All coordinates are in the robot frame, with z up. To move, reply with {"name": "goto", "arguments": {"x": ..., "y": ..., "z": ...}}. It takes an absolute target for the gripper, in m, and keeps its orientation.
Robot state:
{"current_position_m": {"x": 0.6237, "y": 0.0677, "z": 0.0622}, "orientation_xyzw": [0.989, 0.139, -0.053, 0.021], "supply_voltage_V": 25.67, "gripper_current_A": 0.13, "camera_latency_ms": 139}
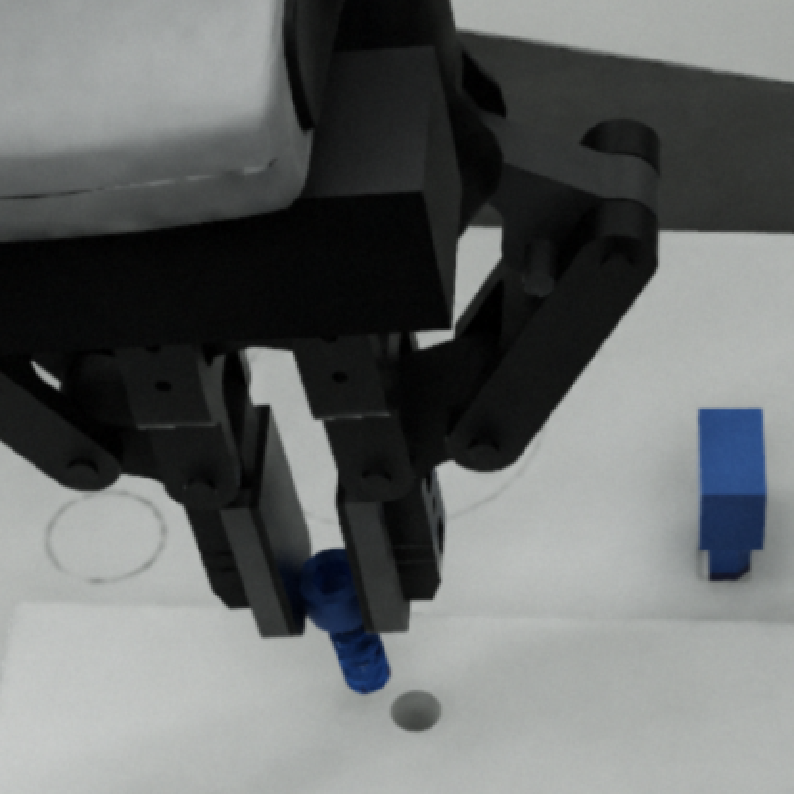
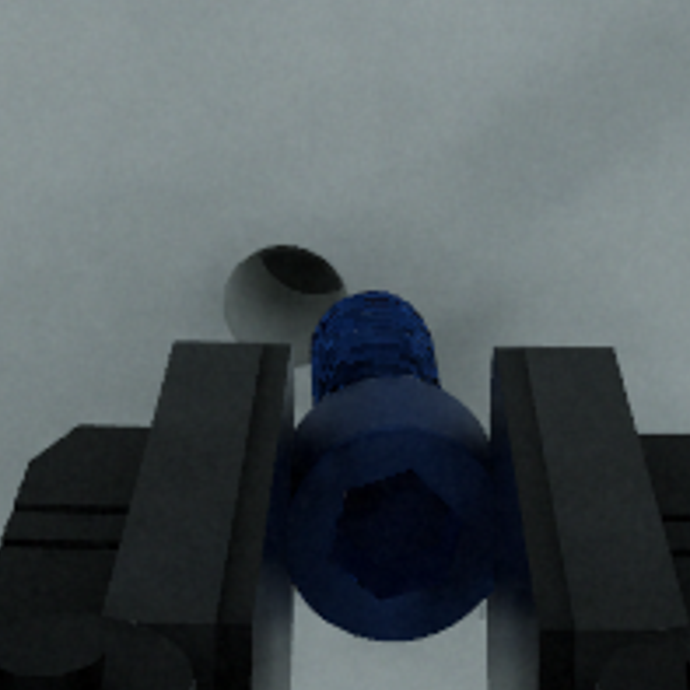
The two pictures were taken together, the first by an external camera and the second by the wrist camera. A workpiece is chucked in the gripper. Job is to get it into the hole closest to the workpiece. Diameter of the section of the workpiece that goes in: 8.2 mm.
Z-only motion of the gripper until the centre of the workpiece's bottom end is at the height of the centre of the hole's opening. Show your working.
Now at {"x": 0.6237, "y": 0.0677, "z": 0.0622}
Move by {"x": 0.0000, "y": 0.0000, "z": -0.0129}
x: 0.6237 + 0.0000 = 0.6237
y: 0.0677 + 0.0000 = 0.0677
z: 0.0622 - 0.0129 = 0.0493
=> {"name": "goto", "arguments": {"x": 0.6237, "y": 0.0677, "z": 0.0493}}
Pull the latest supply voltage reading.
25.67 V
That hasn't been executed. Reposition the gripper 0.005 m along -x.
{"name": "goto", "arguments": {"x": 0.6187, "y": 0.0677, "z": 0.0622}}
